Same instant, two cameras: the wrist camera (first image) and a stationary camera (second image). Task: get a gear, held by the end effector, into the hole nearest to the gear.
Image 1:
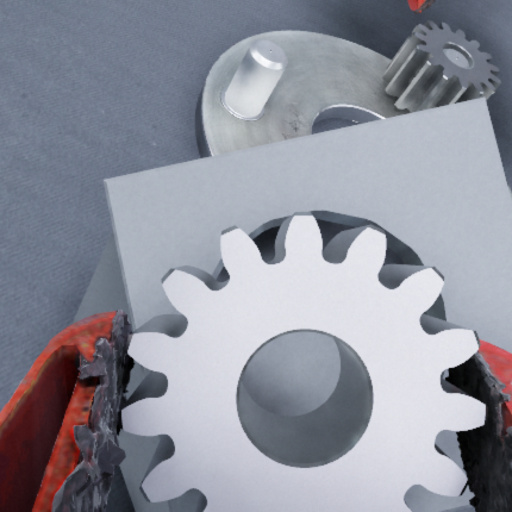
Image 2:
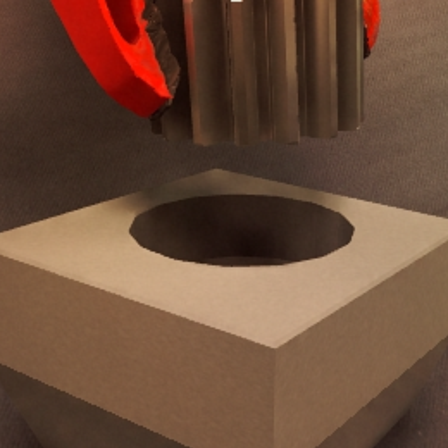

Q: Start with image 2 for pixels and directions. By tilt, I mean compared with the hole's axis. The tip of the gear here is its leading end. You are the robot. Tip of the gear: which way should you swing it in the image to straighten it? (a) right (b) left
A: b

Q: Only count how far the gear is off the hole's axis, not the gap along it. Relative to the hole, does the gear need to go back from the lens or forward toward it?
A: Forward toward the lens, 6.1 mm.

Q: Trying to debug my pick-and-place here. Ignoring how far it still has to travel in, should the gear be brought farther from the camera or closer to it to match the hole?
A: Closer

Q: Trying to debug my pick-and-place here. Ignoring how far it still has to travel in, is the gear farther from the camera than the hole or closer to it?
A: Farther

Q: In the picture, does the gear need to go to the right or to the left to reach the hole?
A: It needs to go to the left.
